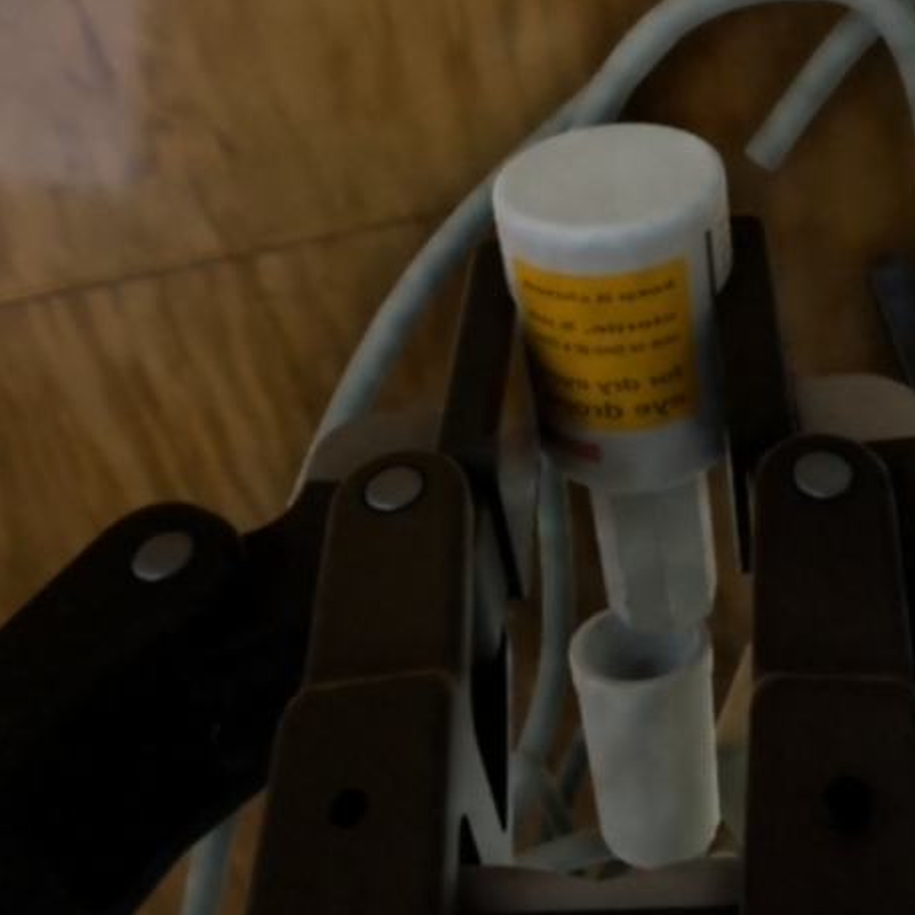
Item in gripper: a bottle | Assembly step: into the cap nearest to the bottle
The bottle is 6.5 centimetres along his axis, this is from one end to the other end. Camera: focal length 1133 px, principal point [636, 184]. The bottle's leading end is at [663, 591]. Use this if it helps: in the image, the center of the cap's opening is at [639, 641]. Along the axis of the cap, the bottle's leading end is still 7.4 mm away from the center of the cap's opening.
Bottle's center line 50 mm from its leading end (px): [622, 283]
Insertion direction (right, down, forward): [0.10, 0.97, 0.23]
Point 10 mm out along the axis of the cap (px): [632, 576]
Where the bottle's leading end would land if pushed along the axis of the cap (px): [668, 639]
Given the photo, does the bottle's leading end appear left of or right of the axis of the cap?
Right
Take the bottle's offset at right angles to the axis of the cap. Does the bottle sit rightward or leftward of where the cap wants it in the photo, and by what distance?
Rightward, 4 mm
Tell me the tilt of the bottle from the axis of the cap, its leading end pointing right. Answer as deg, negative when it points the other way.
1
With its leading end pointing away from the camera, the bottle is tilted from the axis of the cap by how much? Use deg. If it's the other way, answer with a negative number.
15
